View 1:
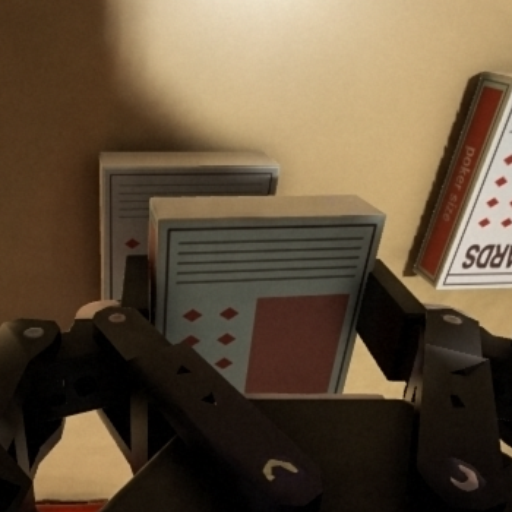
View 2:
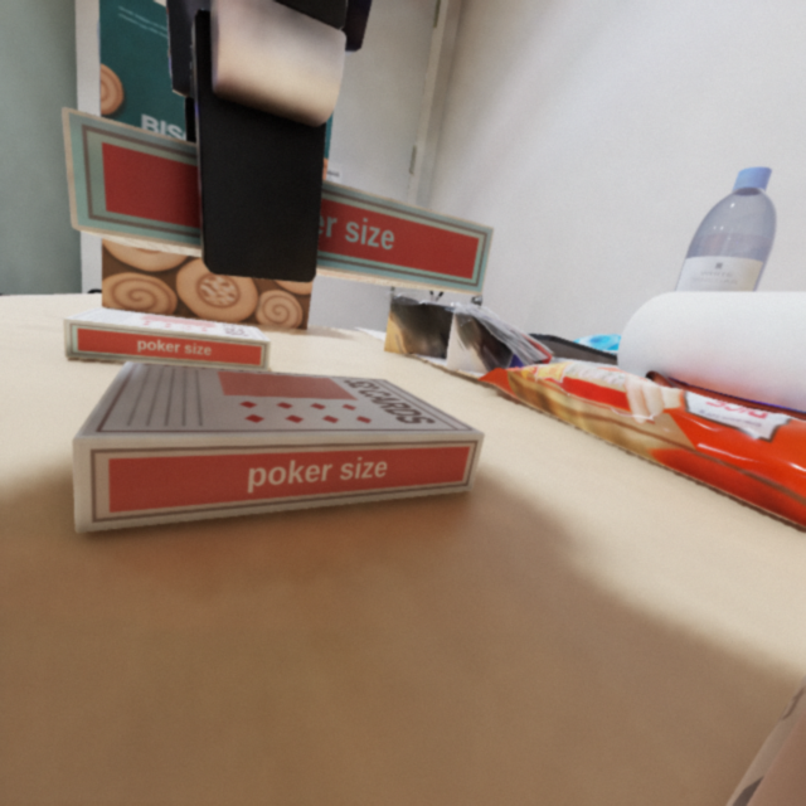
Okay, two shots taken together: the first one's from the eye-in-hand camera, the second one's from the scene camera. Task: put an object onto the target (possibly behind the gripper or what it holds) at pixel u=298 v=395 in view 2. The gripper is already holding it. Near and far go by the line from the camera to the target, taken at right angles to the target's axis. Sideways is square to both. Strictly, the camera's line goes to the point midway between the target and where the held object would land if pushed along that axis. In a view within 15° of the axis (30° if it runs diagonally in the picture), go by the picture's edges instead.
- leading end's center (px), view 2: [295, 269]
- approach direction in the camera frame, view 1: [-0.17, -0.49, 0.86]
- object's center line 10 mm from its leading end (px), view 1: [249, 338]
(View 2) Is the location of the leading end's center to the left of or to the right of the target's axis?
left
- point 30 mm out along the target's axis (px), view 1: [202, 318]
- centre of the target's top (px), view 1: [185, 275]
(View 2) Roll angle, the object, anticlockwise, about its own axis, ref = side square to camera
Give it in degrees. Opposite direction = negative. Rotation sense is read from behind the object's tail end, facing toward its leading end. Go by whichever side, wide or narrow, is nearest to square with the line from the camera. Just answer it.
13.1
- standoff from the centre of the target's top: 35 mm
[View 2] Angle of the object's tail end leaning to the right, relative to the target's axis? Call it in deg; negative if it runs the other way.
-2.2
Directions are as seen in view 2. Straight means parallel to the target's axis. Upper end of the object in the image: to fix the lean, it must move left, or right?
right
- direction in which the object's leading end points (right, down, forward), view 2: [-0.14, 0.95, 0.27]
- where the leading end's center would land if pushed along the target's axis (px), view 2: [283, 385]
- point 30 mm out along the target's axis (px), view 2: [309, 290]
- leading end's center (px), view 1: [241, 321]
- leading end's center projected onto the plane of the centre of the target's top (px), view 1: [215, 271]
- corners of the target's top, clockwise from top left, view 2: [123, 360], [386, 378], [488, 433], [67, 438]
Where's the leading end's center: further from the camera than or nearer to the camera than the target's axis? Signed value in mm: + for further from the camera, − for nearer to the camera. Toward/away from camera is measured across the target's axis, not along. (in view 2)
11
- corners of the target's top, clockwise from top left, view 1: [100, 165], [282, 164], [250, 360], [103, 370]
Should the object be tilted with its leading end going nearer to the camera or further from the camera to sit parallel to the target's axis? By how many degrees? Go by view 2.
1.4° nearer
